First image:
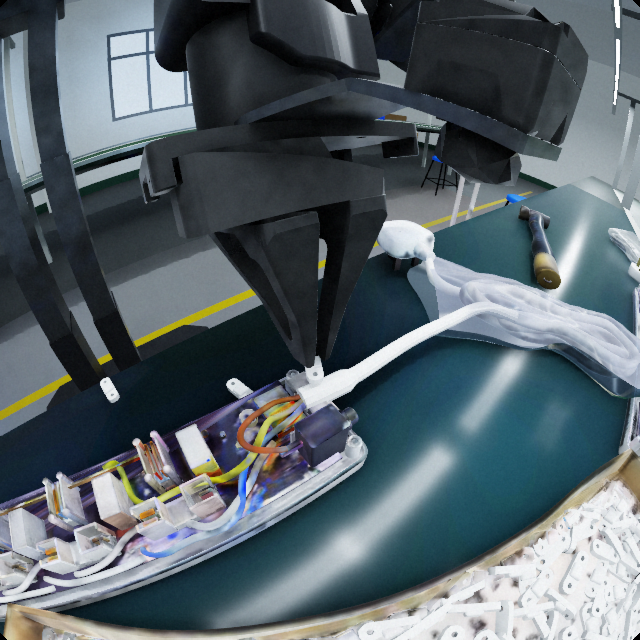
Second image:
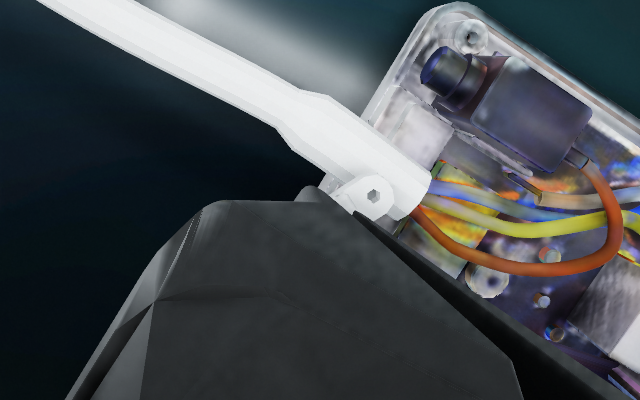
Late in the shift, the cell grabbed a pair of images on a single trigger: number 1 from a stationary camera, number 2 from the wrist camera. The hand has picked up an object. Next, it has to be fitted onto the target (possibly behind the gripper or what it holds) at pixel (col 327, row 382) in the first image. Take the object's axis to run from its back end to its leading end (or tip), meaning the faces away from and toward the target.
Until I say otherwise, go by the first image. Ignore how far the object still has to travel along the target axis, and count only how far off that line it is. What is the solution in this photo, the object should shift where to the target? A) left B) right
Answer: B
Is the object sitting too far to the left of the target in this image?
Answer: Yes
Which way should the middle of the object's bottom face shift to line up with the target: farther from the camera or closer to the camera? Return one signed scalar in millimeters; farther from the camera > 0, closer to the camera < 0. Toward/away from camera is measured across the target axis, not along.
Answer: -8
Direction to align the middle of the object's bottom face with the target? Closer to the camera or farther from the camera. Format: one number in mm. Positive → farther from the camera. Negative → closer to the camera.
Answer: -8
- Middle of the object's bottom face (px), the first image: [312, 366]
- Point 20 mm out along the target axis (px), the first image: [329, 352]
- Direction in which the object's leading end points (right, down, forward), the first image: [-0.04, 0.75, 0.66]
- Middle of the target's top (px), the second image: [362, 161]
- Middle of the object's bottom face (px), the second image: [337, 213]
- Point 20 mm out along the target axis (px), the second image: [388, 184]
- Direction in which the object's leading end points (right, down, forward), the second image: [-0.15, -0.22, 0.97]
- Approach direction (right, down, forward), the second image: [-0.12, -0.24, 0.96]
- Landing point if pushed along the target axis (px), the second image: [336, 211]
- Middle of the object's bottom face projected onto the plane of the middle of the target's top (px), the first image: [312, 368]
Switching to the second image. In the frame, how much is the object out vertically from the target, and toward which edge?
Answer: 9 mm, toward the bottom edge
